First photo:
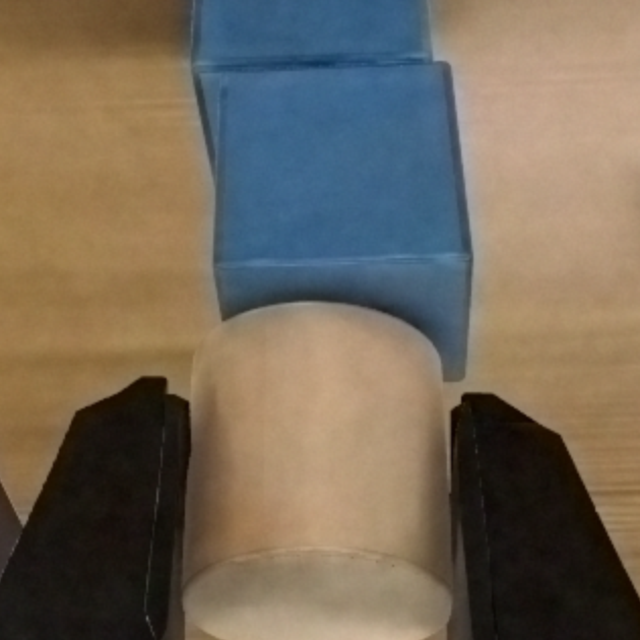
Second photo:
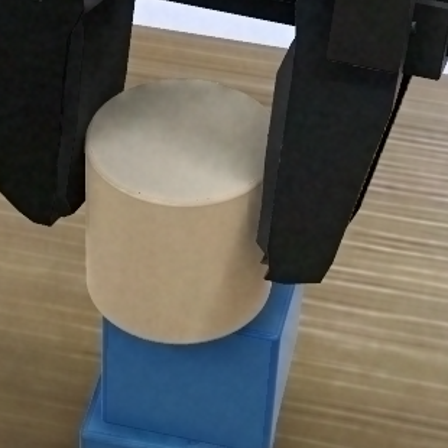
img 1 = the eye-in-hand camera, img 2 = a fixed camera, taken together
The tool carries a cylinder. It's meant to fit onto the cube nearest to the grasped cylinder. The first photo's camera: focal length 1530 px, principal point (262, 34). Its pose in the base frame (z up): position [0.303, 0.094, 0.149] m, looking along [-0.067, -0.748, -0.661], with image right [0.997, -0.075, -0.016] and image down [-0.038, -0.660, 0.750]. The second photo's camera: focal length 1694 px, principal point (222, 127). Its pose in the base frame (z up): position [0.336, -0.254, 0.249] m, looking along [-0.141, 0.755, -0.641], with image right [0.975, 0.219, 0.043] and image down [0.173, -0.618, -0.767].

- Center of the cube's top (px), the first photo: (345, 328)
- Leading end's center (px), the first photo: (317, 365)
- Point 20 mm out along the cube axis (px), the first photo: (349, 492)
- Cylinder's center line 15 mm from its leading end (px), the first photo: (316, 484)
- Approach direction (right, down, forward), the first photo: [0.02, -0.75, 0.66]
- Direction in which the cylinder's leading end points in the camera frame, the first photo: [0.03, -0.75, 0.66]
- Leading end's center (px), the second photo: (179, 278)
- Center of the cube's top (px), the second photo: (210, 260)
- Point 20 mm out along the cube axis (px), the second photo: (215, 167)
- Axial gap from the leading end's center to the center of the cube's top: 1.2 mm
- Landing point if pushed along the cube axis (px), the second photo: (179, 283)
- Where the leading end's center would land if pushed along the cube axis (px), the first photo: (316, 356)
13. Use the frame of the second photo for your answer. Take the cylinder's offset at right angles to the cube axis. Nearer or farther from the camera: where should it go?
farther
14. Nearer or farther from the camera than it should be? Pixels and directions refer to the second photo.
nearer
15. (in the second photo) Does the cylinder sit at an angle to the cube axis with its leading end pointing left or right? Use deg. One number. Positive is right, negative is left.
1
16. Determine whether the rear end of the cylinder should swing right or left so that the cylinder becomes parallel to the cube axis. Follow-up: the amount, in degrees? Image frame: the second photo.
Right, 1 degree
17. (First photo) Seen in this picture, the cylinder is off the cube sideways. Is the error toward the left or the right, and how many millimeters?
Toward the left, 3.4 mm
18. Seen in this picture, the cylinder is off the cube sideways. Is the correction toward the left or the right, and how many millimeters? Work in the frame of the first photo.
Toward the right, 3.4 mm
